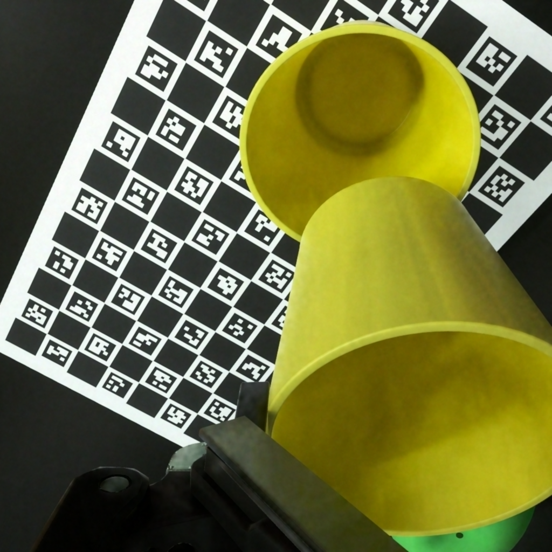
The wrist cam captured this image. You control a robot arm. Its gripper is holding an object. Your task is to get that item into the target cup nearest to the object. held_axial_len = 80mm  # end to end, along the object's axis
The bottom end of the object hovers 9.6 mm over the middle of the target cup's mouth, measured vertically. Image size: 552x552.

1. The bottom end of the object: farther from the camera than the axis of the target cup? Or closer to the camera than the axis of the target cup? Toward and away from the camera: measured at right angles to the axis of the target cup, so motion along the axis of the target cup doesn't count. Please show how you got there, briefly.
Leading end at (385, 249), target cup at (357, 151)
Gap along the axis ≈ 9.6 mm
Pushed straight in, it lands at (385, 237)
Its miss has a component of 86.6 px farther from the camera
Scale that way ≈ 2.76 px/mm
Offset = 86.6 / 2.76 = 31.4 mm
Answer: Farther
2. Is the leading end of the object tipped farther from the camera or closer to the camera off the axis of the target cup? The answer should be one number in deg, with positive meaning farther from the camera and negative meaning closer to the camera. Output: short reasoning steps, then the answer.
If it were straight, the object would be seen about 28° from end-on
It's seen about 36° from end-on
Its back end leans 36 - 28 = 8° farther from the camera, so its leading end points closer to the camera
Answer: -8
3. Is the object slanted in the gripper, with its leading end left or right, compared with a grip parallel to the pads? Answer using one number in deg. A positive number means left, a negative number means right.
0
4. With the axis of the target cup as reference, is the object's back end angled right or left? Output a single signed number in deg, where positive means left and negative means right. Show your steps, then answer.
Leading end at (385, 249)
50 mm back along its center line: (407, 355)
If it were straight, that would be at (390, 336)
The difference has a component of 17.0 px right
At about 3.77 px/mm, that's 17.0 / 3.77 = 4.5 mm
Its back end leans asin(4.5 / 50) = 5° that way, so its leading end points left
Answer: -5
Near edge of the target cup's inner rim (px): (353, 32)
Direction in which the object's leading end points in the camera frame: [0.02, -0.61, 0.79]
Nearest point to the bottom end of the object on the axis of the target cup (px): (356, 161)
